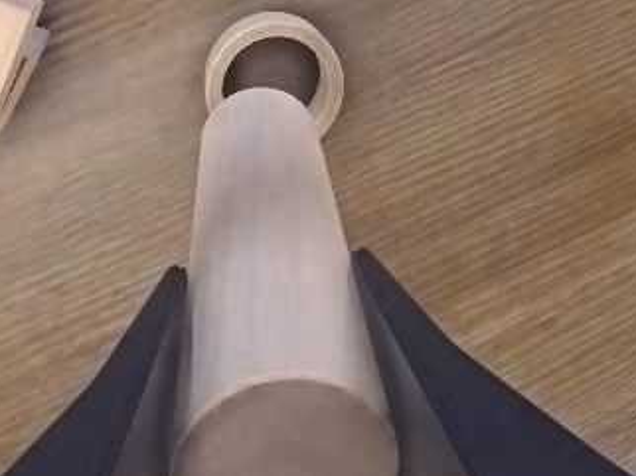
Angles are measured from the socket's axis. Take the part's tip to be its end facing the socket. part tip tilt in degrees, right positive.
5.4
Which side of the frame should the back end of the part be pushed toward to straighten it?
Right
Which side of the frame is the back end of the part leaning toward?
Left
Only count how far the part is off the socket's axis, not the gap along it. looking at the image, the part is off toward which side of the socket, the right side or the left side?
the left side
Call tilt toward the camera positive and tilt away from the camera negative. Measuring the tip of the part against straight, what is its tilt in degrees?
+3.5°
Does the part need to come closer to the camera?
Yes.
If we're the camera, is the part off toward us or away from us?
away from us
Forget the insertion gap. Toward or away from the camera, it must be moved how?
Toward the camera
